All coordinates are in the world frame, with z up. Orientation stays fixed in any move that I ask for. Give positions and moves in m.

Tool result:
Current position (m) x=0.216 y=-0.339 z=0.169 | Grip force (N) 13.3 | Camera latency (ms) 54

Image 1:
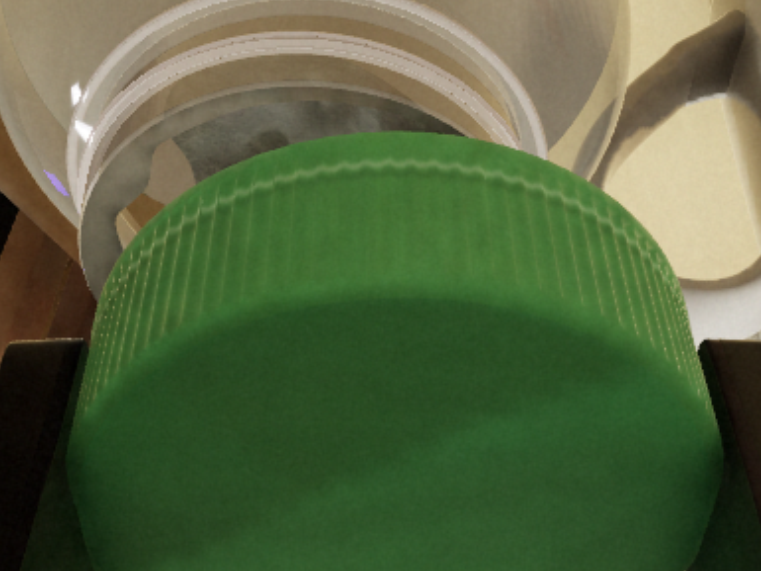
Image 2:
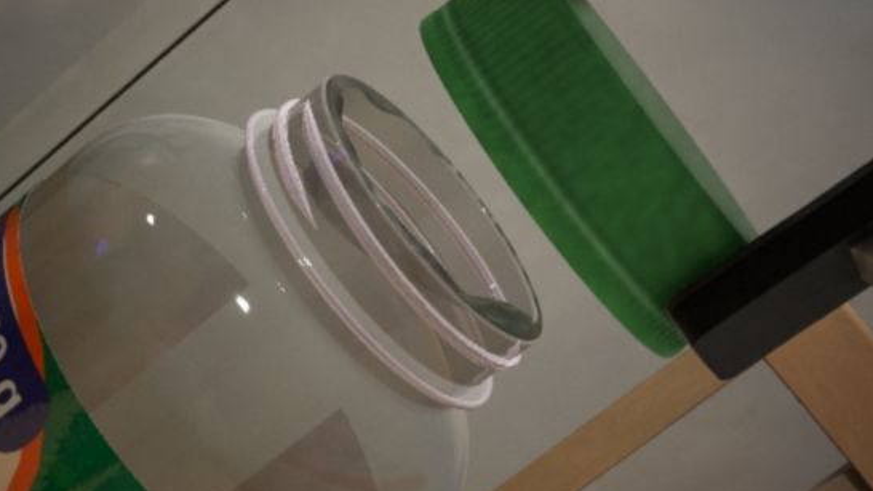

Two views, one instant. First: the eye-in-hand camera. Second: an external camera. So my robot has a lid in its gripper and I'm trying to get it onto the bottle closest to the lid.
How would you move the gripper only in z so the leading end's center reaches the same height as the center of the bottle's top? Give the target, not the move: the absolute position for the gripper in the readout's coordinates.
x=0.216 y=-0.339 z=0.154
